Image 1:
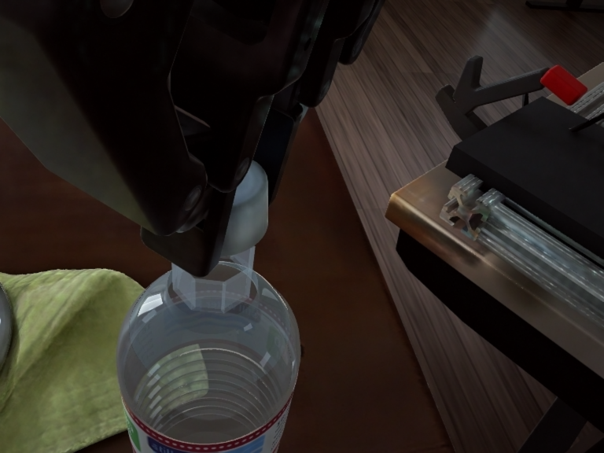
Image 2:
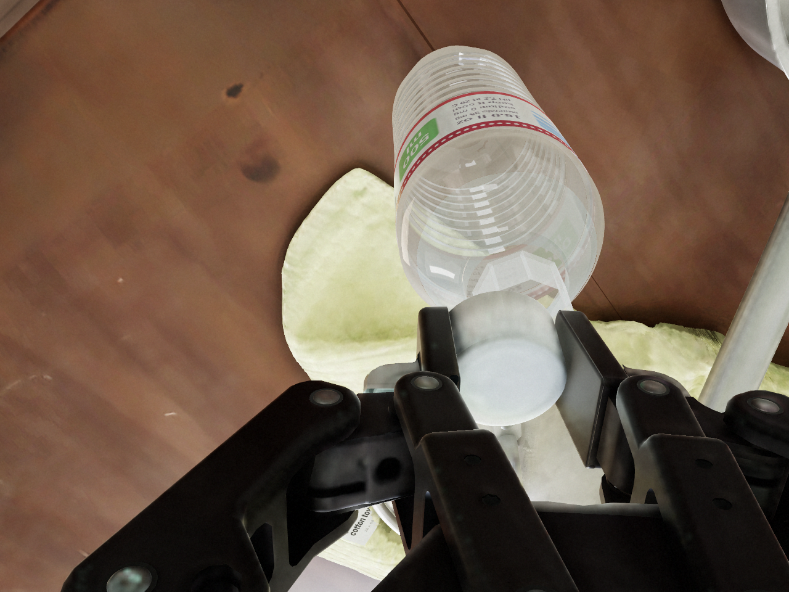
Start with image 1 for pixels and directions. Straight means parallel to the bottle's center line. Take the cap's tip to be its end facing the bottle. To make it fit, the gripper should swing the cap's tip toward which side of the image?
Left
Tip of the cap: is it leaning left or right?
Right.
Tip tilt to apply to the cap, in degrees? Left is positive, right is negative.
+4°
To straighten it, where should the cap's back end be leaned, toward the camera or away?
It should be leaned toward the camera.
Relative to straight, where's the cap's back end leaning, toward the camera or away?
It's leaning away from the camera.
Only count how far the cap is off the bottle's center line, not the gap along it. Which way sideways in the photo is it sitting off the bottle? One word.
right
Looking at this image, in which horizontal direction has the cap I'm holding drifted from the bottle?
To the right.
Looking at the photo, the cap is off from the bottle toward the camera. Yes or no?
No
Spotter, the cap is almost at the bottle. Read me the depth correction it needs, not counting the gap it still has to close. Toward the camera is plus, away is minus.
+9.2 mm
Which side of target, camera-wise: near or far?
Far.
